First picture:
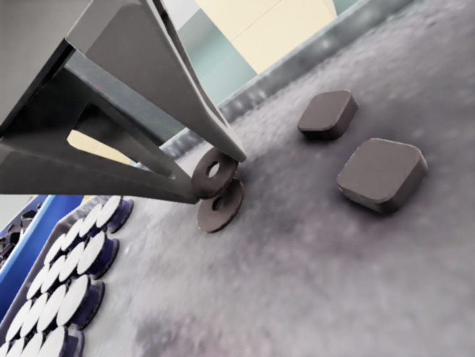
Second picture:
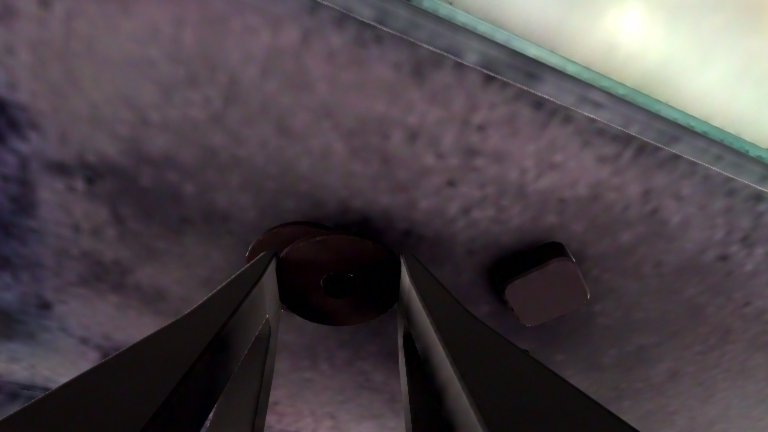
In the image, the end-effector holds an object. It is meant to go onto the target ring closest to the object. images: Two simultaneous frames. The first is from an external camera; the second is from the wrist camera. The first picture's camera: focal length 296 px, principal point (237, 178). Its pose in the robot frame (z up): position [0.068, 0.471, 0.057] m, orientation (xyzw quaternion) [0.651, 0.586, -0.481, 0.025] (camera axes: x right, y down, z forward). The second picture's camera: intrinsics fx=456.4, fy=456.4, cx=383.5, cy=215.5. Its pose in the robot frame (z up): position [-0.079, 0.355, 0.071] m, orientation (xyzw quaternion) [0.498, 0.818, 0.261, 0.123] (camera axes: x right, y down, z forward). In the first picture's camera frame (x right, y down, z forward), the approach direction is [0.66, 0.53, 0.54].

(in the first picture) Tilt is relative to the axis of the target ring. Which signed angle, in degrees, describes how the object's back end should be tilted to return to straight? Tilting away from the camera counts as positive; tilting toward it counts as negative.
+5°
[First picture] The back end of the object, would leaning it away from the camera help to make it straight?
Yes
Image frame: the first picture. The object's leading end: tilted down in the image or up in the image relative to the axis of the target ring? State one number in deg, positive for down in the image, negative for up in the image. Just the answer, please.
-3
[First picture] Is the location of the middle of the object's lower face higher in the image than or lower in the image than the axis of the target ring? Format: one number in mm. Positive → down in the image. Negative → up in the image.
-11
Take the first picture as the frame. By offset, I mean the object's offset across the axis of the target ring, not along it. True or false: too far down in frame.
False
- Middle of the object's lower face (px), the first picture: (215, 171)
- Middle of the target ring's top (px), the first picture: (218, 203)
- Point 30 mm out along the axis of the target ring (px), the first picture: (168, 168)
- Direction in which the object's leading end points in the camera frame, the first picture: [0.64, 0.47, 0.60]
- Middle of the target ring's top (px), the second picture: (304, 273)
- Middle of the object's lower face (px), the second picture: (339, 278)
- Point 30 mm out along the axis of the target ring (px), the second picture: (290, 373)
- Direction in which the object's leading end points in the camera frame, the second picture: [-0.04, -0.63, 0.78]
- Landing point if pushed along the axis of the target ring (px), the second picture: (340, 251)
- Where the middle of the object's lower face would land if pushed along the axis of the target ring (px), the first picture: (229, 182)
